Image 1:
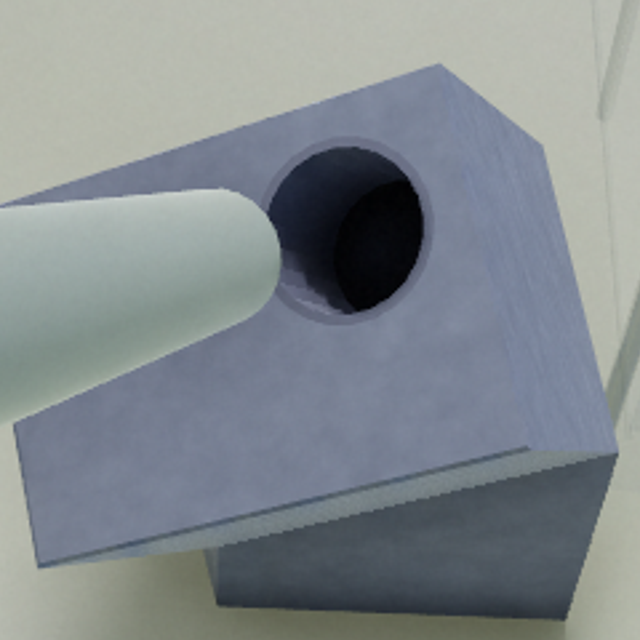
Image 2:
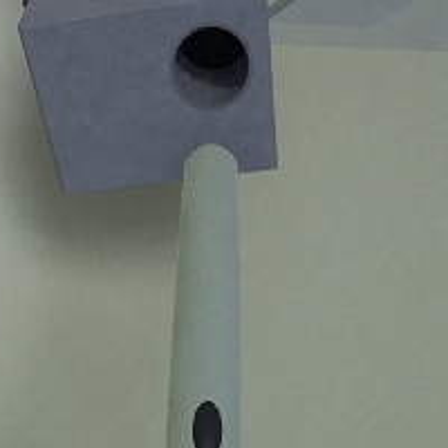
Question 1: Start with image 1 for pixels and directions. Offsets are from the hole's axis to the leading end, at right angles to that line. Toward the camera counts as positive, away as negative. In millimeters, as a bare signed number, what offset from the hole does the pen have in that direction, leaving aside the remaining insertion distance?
3.0

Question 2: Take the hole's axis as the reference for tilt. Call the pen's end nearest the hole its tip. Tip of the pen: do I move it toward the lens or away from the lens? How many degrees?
Toward the lens, 5°

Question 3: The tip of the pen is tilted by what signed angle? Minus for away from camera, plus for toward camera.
-5°

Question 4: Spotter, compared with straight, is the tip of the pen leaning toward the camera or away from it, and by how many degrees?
Away from the camera, 5°

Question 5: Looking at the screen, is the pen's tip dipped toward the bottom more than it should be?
No

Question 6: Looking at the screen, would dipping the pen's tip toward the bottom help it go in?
Yes

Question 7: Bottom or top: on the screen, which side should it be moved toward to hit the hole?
top
